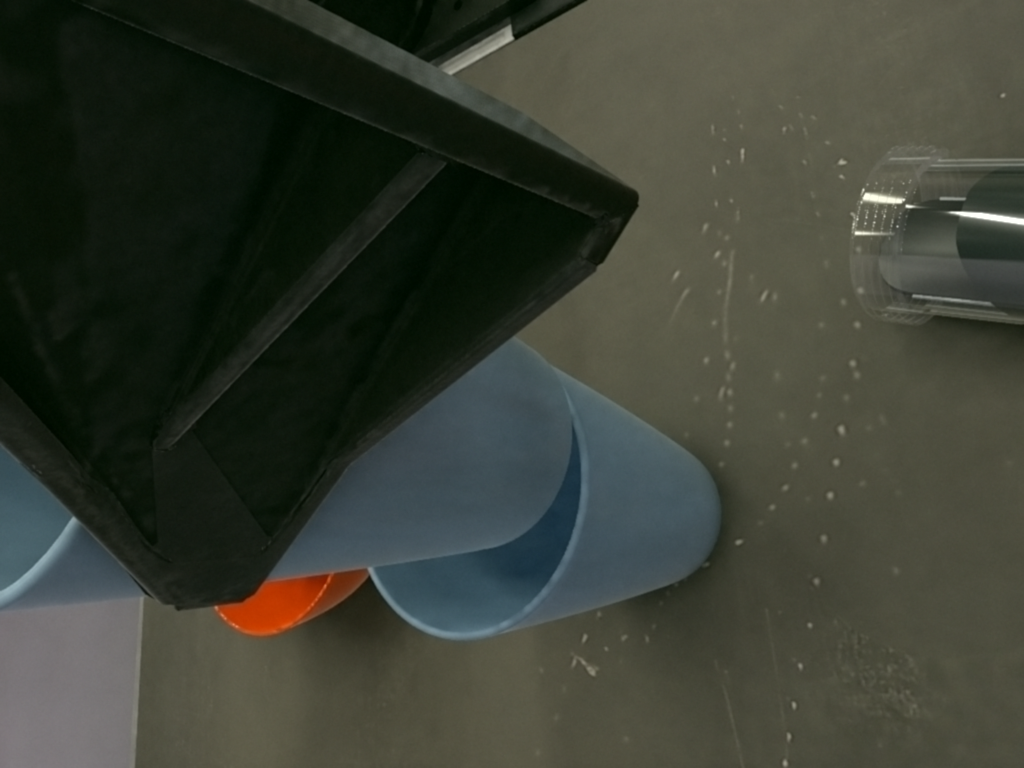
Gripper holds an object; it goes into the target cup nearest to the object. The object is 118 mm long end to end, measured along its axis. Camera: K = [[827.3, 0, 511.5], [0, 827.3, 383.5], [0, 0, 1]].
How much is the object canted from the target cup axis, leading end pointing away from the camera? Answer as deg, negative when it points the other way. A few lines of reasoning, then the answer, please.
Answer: If it were straight, the object would be seen about 39° from end-on
It's seen about 38° from end-on
Its tail end leans 39 - 38 = 1° nearer to the camera, so its leading end points further from the camera
Final answer: 1

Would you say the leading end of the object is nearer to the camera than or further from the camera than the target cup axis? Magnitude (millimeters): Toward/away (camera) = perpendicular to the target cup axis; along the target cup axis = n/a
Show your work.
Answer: Leading end at (482, 441), target cup at (458, 484)
Gap along the axis ≈ 15.3 mm
Pushed straight in, it lands at (516, 448)
Its miss has a component of 50.6 px nearer to the camera
Scale that way ≈ 2.79 px/mm
Offset = 50.6 / 2.79 = 18.1 mm
Final answer: 18.1 mm nearer

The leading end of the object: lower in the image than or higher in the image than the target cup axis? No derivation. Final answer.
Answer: Higher

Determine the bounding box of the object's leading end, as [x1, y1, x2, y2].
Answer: [402, 338, 573, 549]

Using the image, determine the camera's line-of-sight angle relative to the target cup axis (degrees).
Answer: 40

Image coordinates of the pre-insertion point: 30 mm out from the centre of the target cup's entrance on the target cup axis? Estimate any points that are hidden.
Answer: (384, 473)

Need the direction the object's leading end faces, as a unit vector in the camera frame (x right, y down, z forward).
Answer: [0.57, 0.19, 0.80]

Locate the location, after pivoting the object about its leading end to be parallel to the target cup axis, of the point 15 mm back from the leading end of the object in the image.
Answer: (444, 433)
